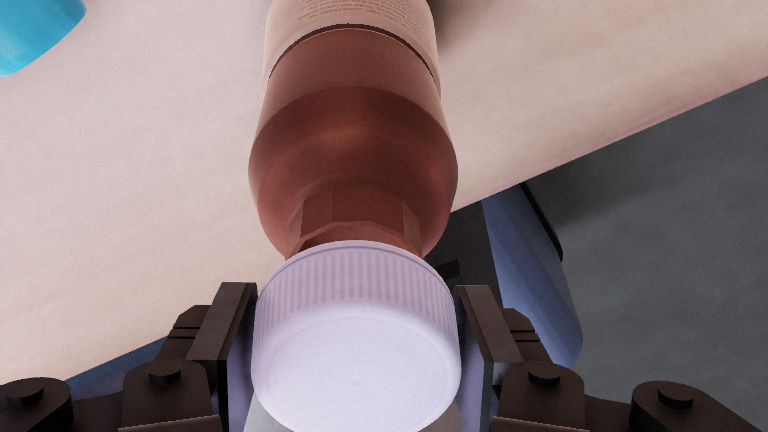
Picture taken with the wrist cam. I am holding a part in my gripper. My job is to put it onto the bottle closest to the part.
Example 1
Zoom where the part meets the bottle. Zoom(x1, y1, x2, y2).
zoom(160, 12, 580, 432)
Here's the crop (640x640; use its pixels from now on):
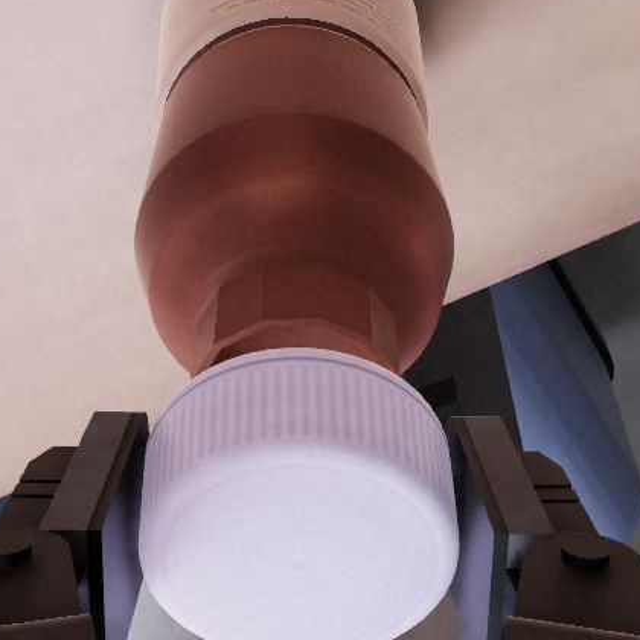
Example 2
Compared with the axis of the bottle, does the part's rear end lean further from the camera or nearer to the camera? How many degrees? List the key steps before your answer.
If it were straight, the part would be seen about 45° from end-on
It's seen about 43° from end-on
Its rear end leans 45 - 43 = 2° nearer to the camera, so its leading end points further from the camera
=> Nearer, 2 deg
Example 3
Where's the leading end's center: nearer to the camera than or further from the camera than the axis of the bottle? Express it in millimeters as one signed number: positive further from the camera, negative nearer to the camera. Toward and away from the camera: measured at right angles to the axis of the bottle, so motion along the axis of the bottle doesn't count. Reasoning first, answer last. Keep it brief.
Leading end at (298, 460), bottle at (296, 400)
Gap along the axis ≈ 30.5 mm
Pushed straight on, it lands at (298, 323)
Its miss has a component of 77.5 px nearer to the camera
Scale that way ≈ 4.65 px/mm
Offset = 77.5 / 4.65 = 16.7 mm
=> -16.7
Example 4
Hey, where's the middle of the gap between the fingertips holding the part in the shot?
(297, 495)
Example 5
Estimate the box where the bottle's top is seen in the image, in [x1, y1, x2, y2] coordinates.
[190, 318, 400, 474]
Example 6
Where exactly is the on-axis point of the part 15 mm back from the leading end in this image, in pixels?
(297, 541)
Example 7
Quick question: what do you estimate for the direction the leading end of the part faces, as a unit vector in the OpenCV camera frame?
[-0.02, -0.59, 0.81]
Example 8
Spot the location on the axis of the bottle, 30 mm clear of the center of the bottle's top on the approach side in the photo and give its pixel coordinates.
(294, 538)
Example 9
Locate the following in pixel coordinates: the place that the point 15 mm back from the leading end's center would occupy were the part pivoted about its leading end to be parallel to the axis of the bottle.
(297, 544)
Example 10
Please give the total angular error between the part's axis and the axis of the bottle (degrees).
2 deg
